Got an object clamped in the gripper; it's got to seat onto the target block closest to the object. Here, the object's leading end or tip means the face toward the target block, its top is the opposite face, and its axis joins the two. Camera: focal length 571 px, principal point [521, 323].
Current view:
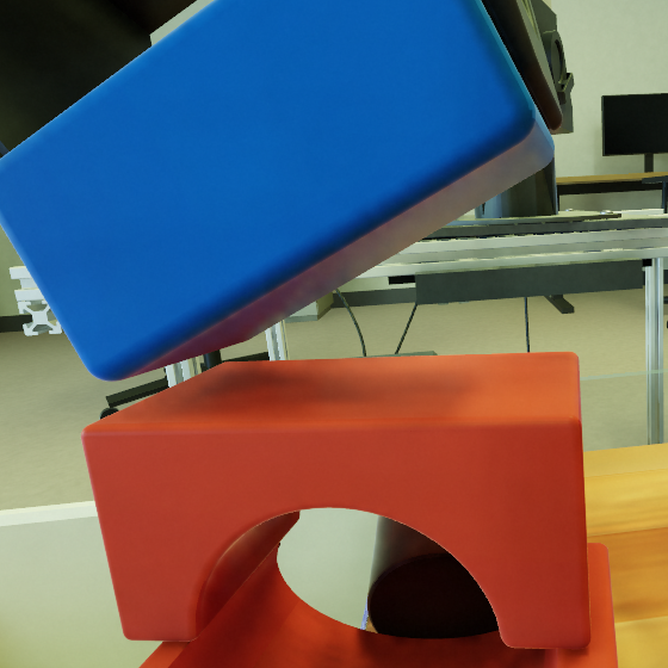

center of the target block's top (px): [362, 382]
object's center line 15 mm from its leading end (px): [295, 162]
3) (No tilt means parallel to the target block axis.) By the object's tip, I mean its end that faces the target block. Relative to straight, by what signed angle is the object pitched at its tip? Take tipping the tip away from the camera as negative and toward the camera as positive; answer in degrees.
+14°
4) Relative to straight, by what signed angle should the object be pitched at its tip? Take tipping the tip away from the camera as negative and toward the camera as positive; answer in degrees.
-14°
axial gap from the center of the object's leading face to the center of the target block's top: 16.5 mm
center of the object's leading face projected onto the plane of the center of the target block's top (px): [367, 382]
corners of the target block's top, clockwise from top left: [70, 428], [222, 358], [580, 348], [583, 419]
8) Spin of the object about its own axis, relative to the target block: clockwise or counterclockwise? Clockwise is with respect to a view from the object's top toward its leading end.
clockwise
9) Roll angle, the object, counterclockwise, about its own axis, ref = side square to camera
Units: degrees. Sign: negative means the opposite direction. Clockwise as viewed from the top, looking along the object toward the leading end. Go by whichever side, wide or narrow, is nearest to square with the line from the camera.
-23
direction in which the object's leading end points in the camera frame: [0.48, 0.87, 0.08]
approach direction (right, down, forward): [0.05, 0.98, 0.21]
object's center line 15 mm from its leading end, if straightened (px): [339, 146]
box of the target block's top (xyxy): [70, 348, 583, 428]
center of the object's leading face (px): [353, 264]
